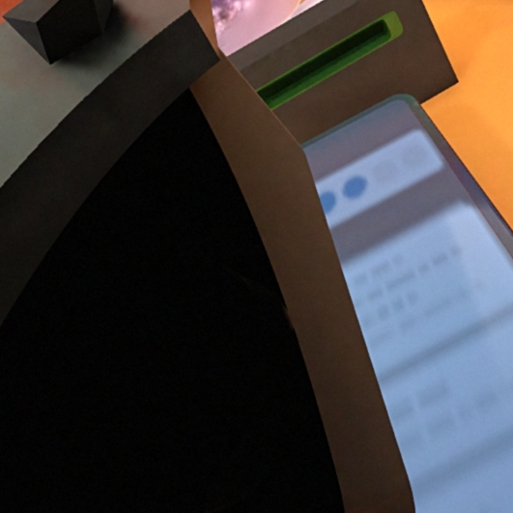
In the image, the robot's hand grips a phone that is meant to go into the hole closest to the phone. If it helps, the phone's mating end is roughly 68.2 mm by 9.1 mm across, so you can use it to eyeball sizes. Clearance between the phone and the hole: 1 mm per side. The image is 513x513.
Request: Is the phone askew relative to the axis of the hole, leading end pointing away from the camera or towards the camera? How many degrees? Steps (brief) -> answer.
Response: Leading end at [336, 133]
50 mm back along its center line: [370, 230]
If it were straight, that would be at [371, 230]
The difference has a component of 0.7 px towards the camera
At about 2.36 px/mm, that's 0.7 / 2.36 = 0.3 mm
Its tail end leans asin(0.3 / 50) = 0° that way
So: 0°
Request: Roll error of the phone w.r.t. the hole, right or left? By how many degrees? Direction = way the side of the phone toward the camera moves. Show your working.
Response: Across its leading end, its midline runs from [270, 168] to [402, 98]
Matched to the hole, that would run from [272, 170] to [401, 96]
So it's rolled about 2° right
So: 2° right
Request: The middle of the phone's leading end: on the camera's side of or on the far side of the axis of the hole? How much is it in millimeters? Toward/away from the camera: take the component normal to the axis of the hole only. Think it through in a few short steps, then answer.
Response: Leading end at [336, 133], hole at [320, 67]
Gap along the axis ≈ 28.6 mm
Pushed straight in, it lands at [323, 97]
Its miss has a component of 29.8 px away from the camera
Scale that way ≈ 1.9 px/mm
Offset = 29.8 / 1.9 = 15.7 mm
So: 15.7 mm to the far side
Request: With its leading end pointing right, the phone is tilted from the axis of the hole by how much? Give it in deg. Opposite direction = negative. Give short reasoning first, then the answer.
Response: Leading end at [336, 133]
50 mm back along its center line: [370, 230]
If it were straight, that would be at [371, 230]
The difference has a component of 1.2 px left
At about 3.38 px/mm, that's 1.2 / 3.38 = 0.4 mm
Its tail end leans asin(0.4 / 50) = 0° that way
So: 0
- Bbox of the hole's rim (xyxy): [246, 17, 393, 115]
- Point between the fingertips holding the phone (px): [445, 476]
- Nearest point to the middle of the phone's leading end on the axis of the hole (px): [333, 99]
